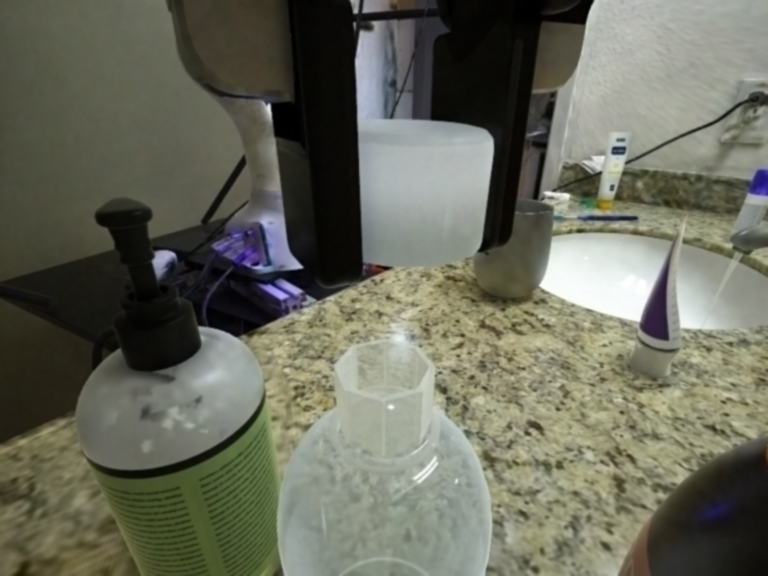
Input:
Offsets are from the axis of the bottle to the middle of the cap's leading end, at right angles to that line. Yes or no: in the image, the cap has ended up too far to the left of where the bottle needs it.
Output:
No

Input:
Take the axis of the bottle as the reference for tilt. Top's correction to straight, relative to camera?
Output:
3.0° away from the camera.

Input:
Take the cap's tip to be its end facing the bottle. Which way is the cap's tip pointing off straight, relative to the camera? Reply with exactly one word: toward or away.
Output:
away

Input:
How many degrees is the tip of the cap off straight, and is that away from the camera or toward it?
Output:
3.0°, away from the camera

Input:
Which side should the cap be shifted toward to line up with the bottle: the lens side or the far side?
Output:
the far side

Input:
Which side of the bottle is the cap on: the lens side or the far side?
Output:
the lens side
